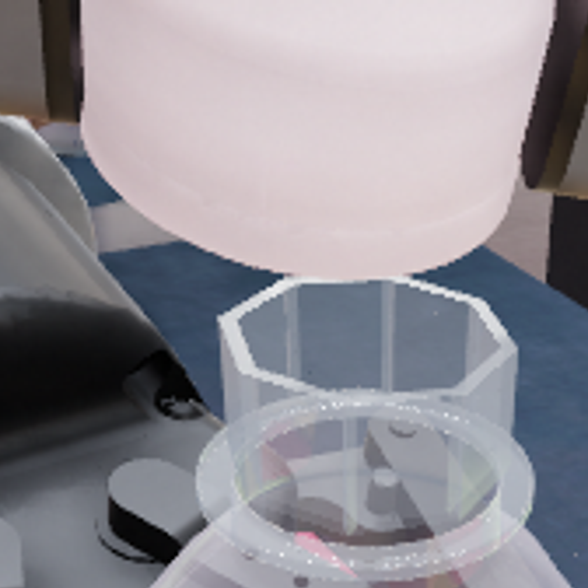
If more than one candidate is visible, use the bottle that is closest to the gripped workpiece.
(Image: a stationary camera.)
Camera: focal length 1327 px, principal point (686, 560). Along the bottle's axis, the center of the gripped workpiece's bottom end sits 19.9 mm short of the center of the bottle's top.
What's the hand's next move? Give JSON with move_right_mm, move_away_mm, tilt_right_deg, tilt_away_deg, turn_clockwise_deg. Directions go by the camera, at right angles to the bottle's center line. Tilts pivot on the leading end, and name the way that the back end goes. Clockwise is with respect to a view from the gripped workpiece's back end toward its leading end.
{"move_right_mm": 4.8, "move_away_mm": 7.4, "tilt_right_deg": -7, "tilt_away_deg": 16, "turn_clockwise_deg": 0}
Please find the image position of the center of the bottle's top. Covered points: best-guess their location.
(370, 332)
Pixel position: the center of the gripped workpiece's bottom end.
(307, 141)
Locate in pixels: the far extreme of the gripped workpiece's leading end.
(314, 28)
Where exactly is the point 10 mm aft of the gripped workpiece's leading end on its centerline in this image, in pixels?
(320, 23)
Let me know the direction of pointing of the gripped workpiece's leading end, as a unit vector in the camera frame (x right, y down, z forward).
[-0.30, 0.61, 0.73]
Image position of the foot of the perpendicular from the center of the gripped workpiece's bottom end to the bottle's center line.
(368, 113)
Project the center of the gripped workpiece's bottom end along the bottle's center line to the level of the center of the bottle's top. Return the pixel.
(315, 370)
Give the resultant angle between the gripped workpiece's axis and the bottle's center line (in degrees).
17°
